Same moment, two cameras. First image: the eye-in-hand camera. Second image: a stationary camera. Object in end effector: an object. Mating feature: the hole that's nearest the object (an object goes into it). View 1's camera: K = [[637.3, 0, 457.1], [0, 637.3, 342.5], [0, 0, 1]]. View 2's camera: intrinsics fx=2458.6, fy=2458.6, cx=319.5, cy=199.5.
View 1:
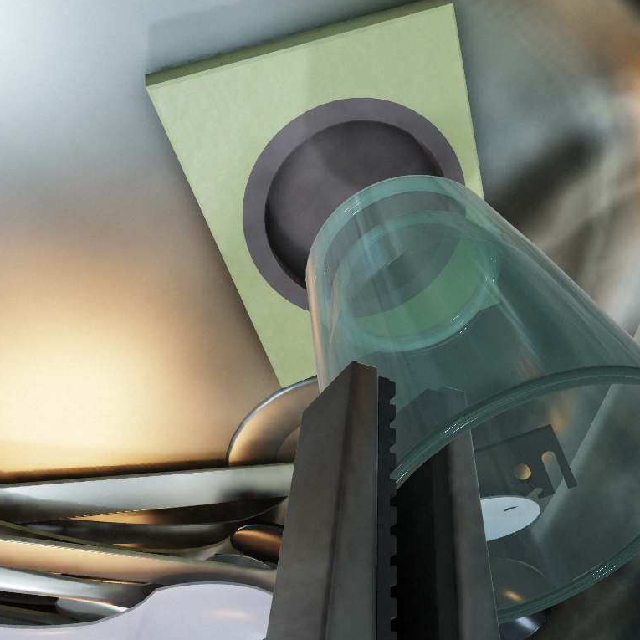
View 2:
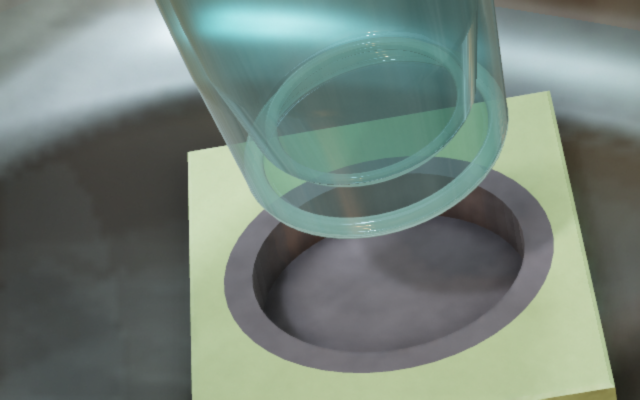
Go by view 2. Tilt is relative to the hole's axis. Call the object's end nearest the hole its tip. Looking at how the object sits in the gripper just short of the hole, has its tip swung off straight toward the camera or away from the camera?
Its tip has swung 5° away from the camera.
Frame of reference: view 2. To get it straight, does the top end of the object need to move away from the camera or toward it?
Away
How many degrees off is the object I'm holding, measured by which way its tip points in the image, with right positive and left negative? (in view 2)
5°
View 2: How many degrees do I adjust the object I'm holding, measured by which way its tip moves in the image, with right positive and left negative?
-5°
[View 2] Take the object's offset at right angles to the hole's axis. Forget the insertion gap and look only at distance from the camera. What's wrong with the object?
Too close to the camera.
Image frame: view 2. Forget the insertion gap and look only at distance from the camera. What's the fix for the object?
Move it away from the camera.
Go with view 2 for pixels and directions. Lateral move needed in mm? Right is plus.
-2.6 mm
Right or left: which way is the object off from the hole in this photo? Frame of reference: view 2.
It's off to the right.
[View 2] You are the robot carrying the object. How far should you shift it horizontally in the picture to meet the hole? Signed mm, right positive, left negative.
-2.6 mm
